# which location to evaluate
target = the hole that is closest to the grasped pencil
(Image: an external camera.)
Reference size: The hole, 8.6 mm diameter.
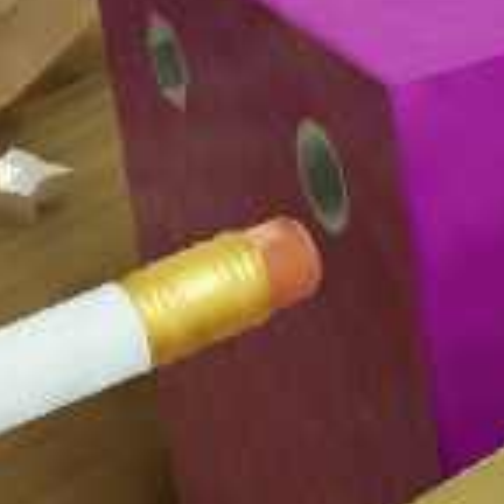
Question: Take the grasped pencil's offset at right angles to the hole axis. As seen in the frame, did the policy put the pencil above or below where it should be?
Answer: Below
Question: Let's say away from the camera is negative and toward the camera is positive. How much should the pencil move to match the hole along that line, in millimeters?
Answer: -8.4 mm
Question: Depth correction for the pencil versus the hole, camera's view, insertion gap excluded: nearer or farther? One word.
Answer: farther
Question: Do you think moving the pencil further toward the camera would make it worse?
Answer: Yes
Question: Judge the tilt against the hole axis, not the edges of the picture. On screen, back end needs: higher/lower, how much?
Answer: Higher, 5.6°
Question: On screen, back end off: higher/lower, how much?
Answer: Lower, 5.6°
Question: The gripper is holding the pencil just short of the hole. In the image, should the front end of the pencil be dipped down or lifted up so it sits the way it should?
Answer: down
